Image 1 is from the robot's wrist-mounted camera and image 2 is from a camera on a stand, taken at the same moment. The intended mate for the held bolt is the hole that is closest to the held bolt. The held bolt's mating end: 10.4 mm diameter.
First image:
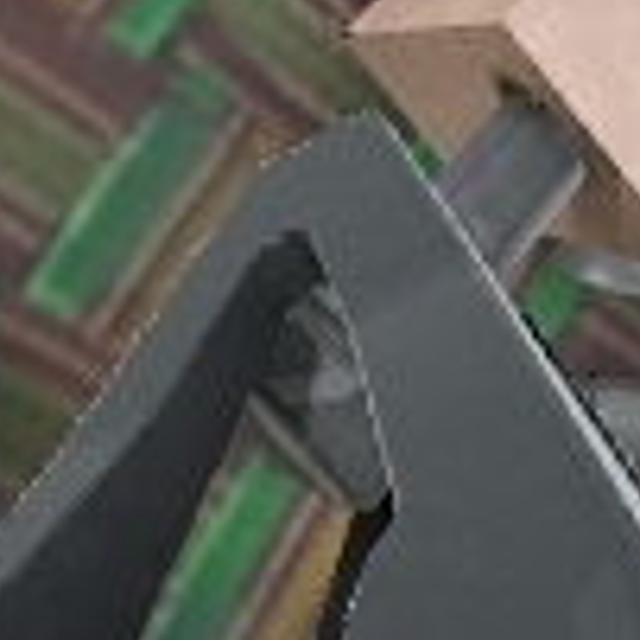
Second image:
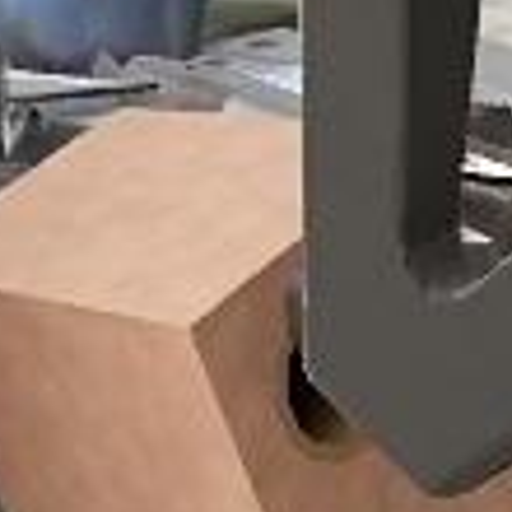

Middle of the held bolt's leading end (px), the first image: (550, 129)
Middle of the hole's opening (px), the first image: (541, 125)
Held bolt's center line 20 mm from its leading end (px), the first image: (413, 293)
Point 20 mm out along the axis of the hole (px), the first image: (401, 272)
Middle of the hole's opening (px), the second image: (342, 370)
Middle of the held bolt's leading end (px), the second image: (320, 304)
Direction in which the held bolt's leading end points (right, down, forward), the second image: [-0.78, -0.06, 0.63]
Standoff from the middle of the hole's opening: 2 mm
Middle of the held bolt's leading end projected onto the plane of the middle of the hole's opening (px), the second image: (306, 302)
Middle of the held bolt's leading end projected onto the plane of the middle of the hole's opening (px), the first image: (561, 118)

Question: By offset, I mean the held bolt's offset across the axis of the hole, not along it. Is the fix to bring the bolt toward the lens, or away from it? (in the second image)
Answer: Away from the lens, 6 mm.

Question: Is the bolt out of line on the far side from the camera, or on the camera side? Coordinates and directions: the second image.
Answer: On the camera side, 6 mm.

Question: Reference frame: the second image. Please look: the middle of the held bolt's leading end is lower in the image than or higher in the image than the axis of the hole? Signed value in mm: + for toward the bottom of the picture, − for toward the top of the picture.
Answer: -5

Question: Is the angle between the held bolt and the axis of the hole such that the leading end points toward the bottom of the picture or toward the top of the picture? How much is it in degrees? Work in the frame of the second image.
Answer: 5° down

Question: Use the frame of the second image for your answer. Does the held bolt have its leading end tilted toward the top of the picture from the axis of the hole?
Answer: No
